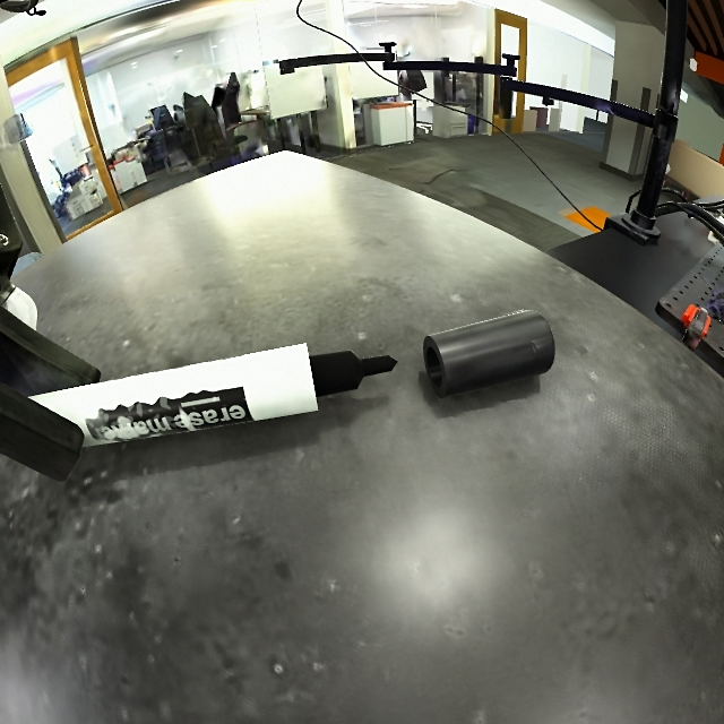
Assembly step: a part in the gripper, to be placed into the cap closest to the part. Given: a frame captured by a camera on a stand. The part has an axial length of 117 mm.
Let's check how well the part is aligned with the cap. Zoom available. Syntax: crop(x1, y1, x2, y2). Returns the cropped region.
crop(250, 270, 450, 470)
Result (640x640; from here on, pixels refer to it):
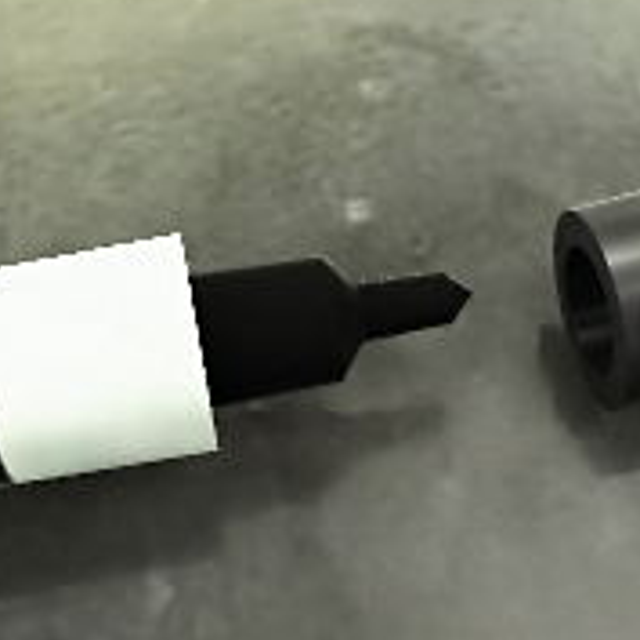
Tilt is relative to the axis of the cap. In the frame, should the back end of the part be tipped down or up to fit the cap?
down
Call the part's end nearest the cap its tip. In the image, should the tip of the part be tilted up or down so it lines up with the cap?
up
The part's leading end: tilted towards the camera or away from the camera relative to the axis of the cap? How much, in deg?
3° away
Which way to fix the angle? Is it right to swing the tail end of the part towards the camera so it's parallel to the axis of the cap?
no
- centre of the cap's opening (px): [588, 311]
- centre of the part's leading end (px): [472, 292]
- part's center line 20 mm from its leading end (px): [211, 339]
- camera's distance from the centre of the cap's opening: 9.0 cm
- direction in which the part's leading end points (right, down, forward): [0.97, -0.17, 0.15]
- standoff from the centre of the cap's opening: 9.0 mm
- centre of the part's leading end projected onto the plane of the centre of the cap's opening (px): [582, 267]
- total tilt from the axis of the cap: 4°
